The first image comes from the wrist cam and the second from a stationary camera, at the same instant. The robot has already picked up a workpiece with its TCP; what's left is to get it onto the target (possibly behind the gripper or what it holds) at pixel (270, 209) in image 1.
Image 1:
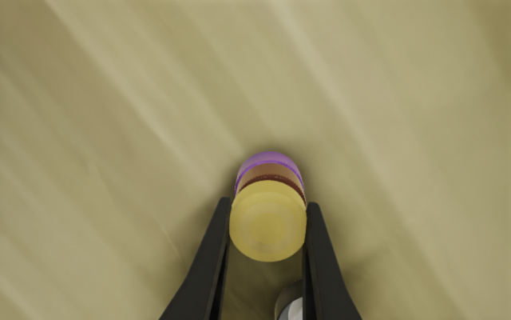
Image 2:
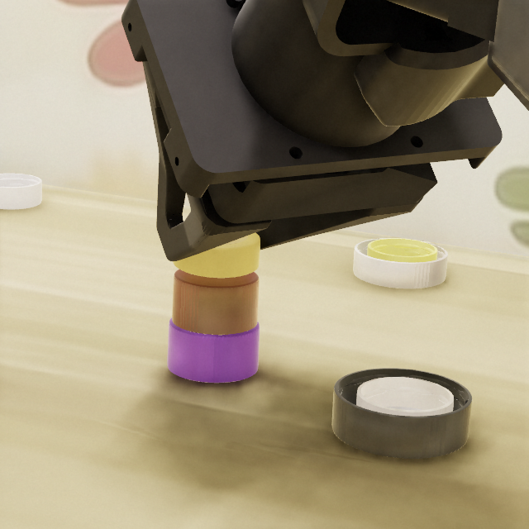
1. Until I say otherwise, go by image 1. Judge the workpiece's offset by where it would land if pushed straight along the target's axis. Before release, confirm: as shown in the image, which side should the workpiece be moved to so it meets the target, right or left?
Right
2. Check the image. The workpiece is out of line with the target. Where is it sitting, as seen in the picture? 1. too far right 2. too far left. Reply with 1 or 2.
2
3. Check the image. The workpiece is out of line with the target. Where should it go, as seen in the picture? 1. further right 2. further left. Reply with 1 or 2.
1
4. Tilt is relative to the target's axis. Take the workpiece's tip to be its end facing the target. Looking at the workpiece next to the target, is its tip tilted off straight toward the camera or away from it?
Its tip is tilted off toward the camera.
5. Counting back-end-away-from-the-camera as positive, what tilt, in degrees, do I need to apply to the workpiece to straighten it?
-3 degrees
